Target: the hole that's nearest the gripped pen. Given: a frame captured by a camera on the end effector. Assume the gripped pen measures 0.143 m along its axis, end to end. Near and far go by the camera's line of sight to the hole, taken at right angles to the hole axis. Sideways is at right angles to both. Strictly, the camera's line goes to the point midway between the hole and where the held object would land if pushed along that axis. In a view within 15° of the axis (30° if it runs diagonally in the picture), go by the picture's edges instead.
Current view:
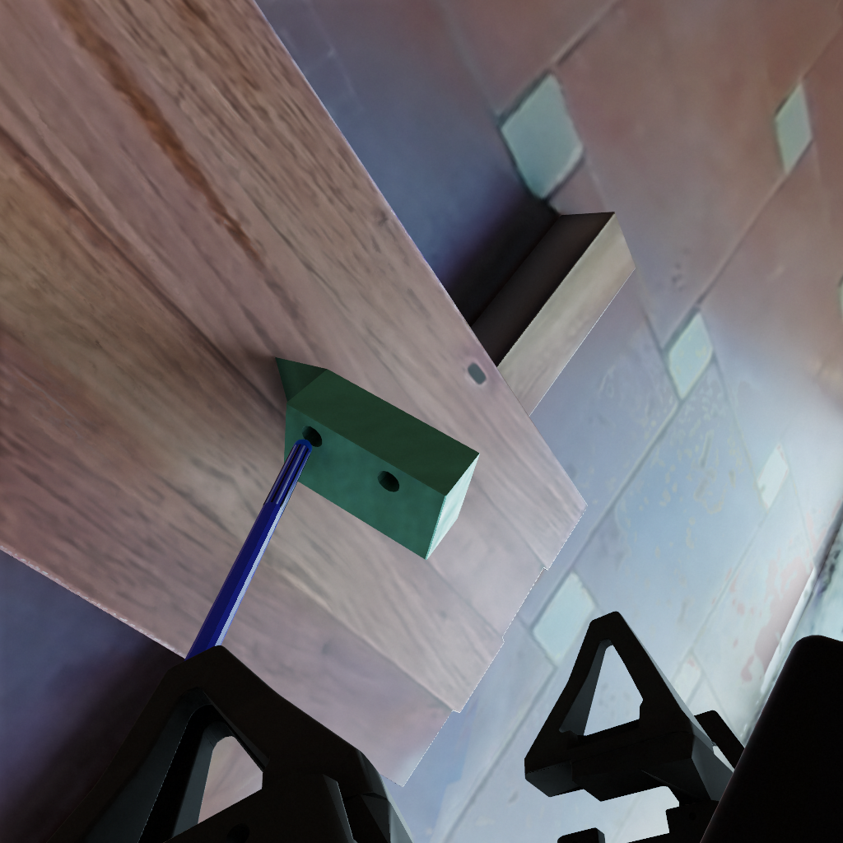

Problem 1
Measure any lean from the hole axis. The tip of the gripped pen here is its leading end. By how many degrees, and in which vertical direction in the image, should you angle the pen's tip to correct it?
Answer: 13.5° down
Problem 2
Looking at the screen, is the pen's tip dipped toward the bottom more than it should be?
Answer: No
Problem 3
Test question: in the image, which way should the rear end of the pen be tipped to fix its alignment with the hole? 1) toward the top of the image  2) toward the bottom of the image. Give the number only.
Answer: 1
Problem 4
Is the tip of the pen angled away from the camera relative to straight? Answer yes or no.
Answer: yes
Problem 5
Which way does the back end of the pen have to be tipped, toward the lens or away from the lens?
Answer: Away from the lens
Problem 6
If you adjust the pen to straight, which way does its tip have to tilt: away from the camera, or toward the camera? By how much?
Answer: Toward the camera, 19.5 degrees
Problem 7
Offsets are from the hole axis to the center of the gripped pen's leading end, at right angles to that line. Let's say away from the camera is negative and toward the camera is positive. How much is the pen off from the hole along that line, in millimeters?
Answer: -2.2 mm
